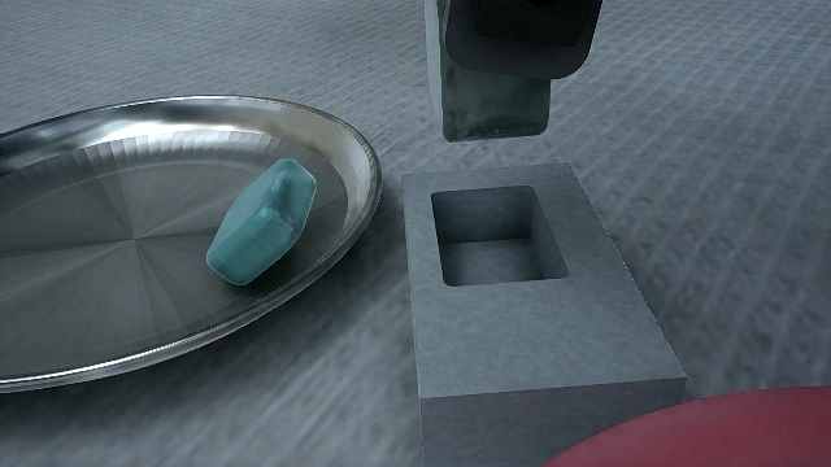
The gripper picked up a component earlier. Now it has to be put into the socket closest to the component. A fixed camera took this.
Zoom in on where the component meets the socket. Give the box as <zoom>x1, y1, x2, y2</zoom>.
<zoom>280, 0, 670, 390</zoom>
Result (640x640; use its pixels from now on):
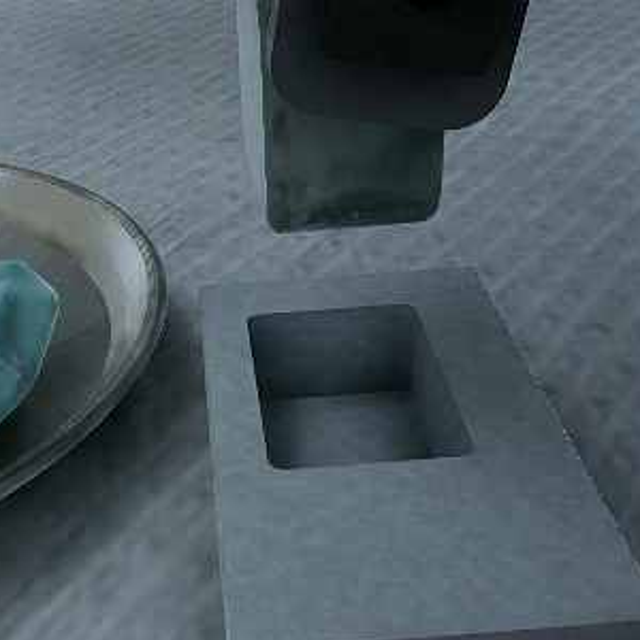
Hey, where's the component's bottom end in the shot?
[333, 185]
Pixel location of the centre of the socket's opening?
[349, 377]
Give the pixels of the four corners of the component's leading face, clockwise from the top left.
[243, 148], [385, 136], [441, 228], [268, 243]
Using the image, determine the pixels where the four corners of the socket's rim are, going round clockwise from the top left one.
[245, 315], [413, 302], [478, 455], [269, 471]
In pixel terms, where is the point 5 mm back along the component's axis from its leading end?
[332, 144]
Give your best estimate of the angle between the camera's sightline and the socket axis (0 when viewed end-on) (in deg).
57 degrees
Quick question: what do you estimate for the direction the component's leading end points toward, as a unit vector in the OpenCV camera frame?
[0.06, 0.84, 0.53]
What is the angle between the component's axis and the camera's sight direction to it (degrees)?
68 degrees
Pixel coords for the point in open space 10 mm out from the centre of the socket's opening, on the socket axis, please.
[350, 310]
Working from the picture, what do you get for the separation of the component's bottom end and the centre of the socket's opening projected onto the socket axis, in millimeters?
26.6 mm
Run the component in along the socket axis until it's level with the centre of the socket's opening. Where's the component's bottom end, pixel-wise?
[332, 376]
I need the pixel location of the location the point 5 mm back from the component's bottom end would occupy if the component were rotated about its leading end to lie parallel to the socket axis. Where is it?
[333, 144]
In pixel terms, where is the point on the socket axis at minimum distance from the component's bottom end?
[351, 186]
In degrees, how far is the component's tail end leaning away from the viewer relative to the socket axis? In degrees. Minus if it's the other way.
+1
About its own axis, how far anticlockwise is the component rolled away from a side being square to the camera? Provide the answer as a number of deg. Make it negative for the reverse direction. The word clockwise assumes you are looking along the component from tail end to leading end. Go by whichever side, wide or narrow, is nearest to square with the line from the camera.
+9
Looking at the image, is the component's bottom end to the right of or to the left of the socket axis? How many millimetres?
Left, 2.2 mm
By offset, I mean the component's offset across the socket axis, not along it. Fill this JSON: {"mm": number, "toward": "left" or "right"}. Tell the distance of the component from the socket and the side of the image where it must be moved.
{"mm": 2.2, "toward": "right"}
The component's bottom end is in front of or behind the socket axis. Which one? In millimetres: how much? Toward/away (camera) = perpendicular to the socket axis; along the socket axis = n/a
Behind, 0.4 mm
